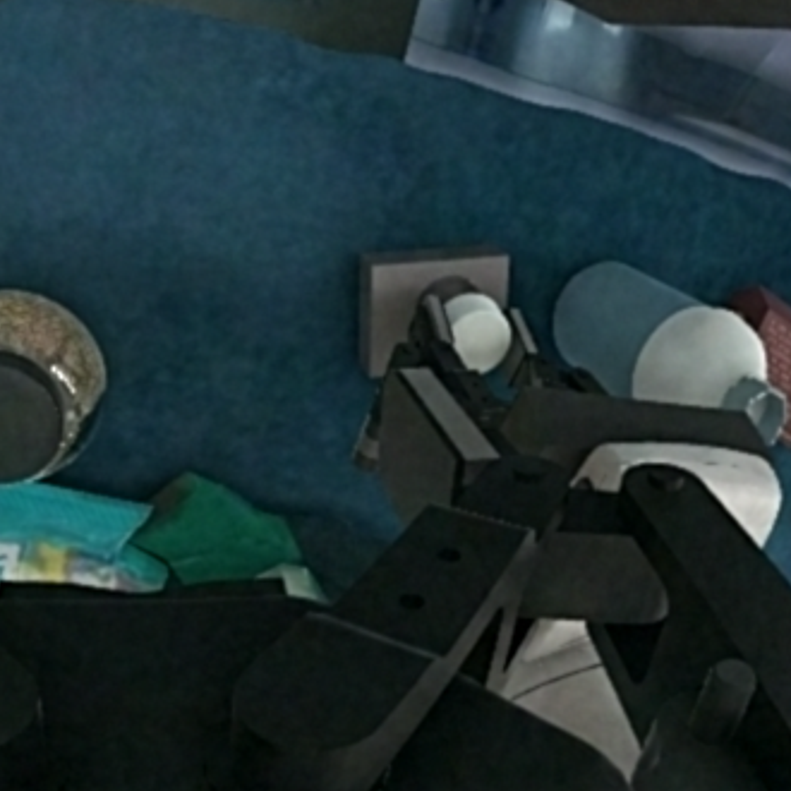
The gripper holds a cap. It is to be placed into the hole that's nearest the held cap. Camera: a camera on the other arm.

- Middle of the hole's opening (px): (449, 312)
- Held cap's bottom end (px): (466, 326)
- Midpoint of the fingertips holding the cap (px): (468, 324)
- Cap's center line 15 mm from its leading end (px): (474, 342)
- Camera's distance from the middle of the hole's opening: 44.5 cm
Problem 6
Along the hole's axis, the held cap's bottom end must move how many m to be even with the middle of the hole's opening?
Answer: Hard to tell at this size: about 0.0000 to 0.0260 m. A closer look would help.
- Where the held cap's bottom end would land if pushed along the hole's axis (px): (453, 314)
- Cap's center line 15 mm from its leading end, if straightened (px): (477, 336)
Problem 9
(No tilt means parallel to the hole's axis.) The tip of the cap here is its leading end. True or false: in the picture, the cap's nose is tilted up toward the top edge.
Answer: True
